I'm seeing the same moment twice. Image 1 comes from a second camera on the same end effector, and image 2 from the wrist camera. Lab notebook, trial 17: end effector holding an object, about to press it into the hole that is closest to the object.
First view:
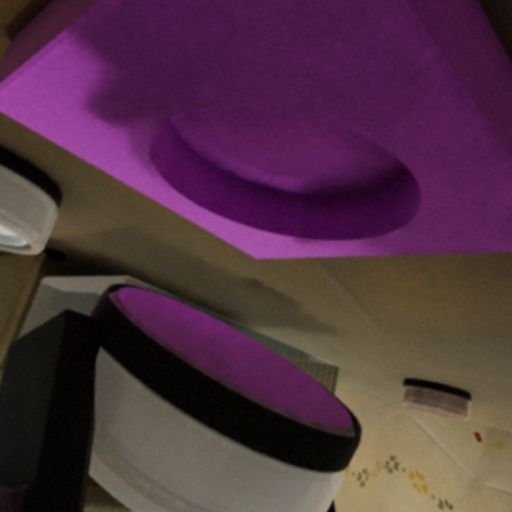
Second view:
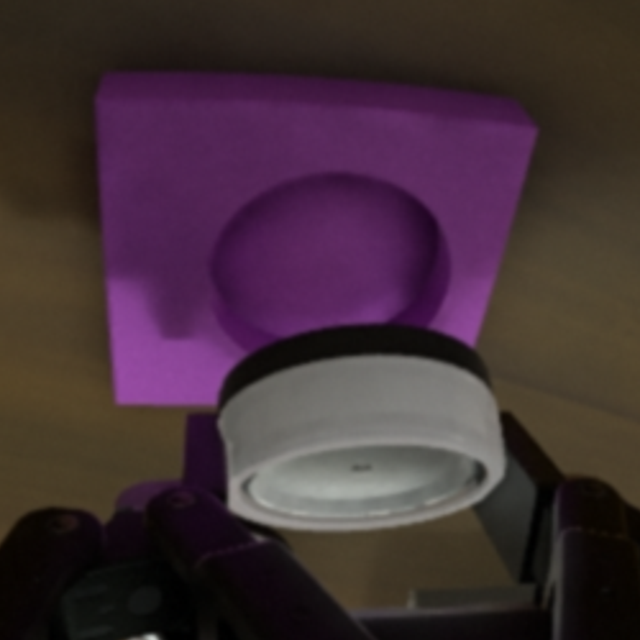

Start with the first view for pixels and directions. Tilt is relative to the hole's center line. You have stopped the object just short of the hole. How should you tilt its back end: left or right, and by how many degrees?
Right, 13.8°
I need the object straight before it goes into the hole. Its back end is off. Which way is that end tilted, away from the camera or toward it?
Away from the camera.
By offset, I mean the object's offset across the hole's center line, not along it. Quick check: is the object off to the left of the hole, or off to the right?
It's off to the left.
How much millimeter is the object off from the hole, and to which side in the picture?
1 mm to the left
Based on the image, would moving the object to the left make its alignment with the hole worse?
Yes
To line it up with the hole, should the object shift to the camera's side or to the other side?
the camera's side
